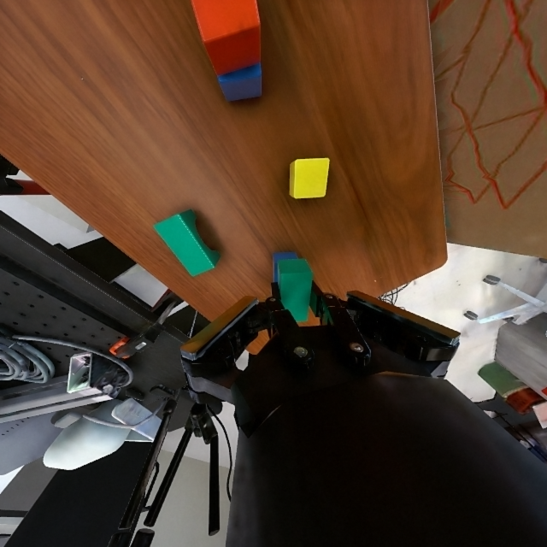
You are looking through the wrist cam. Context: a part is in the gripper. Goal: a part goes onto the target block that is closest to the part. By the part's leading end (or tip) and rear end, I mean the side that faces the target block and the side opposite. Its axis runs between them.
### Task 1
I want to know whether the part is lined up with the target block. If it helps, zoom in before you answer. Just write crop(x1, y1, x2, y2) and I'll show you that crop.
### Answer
crop(240, 230, 350, 340)
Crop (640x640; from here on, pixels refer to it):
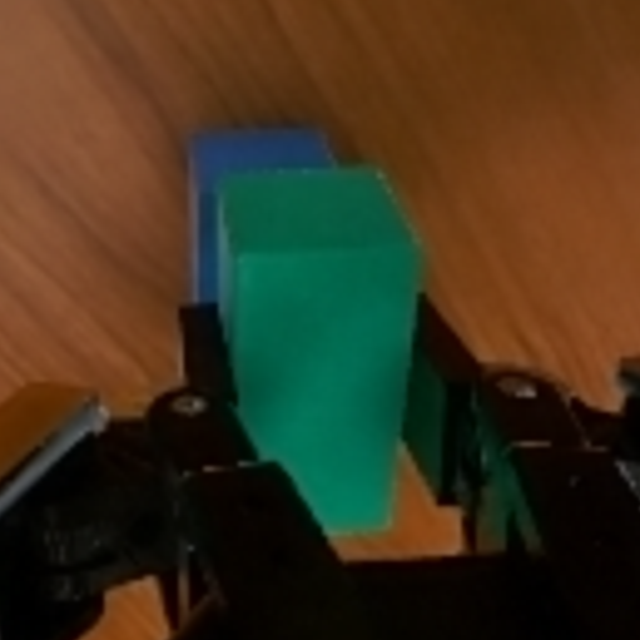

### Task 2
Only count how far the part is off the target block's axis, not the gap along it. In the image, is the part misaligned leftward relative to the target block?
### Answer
No

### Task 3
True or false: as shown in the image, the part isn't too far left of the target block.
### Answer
True

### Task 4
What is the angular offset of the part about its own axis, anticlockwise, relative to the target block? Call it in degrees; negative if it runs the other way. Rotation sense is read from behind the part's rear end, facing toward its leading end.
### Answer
0

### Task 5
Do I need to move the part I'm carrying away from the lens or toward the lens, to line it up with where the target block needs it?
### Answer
I need to move it away from the lens.

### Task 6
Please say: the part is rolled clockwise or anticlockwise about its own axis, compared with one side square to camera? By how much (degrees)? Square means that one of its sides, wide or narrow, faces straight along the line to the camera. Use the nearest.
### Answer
Clockwise, 14°

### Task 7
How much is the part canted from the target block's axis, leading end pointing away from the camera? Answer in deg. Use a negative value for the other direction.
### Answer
-1
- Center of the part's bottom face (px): (292, 309)
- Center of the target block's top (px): (269, 320)
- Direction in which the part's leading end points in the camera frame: [-0.05, -0.51, 0.86]
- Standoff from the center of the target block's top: 9.7 mm
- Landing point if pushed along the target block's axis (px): (285, 282)
